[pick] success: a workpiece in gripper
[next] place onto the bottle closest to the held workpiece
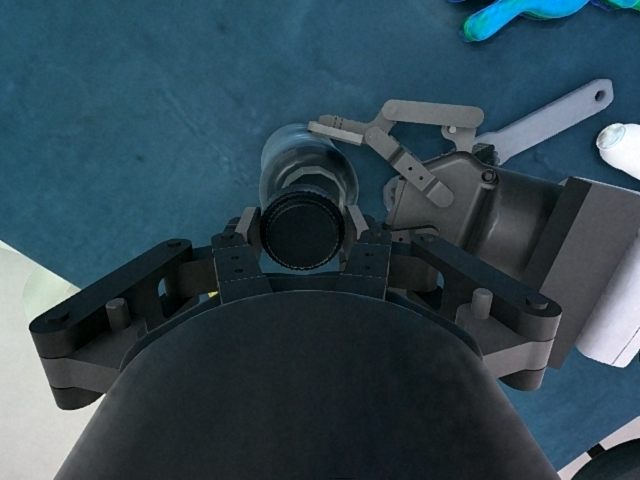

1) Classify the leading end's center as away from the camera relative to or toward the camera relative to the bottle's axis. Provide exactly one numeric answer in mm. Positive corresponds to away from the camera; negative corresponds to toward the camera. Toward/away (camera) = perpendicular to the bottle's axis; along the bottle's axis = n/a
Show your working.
Leading end at (302,222), bottle at (313,203)
Gap along the axis ≈ 9.7 mm
Pushed straight on, it lands at (301,216)
Its miss has a component of 9.7 px away from the camera
Scale that way ≈ 1.77 px/mm
Offset = 9.7 / 1.77 = 5.5 mm
=> +5.5
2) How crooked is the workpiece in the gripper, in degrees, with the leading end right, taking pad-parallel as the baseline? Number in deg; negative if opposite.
0
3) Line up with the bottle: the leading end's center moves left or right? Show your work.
Leading end at (302,222), bottle at (313,203)
Gap along the axis ≈ 9.7 mm
Pushed straight on, it lands at (301,216)
Its miss has a component of 14.7 px left
Scale that way ≈ 1.86 px/mm
Offset = 14.7 / 1.86 = 7.9 mm
=> Right
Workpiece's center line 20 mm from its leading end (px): (302,237)
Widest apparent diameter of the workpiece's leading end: 81 px
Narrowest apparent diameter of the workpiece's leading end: 76 px
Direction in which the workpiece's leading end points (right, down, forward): [-0.04, -0.38, 0.92]
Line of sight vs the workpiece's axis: 20°
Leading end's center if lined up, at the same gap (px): (314,209)
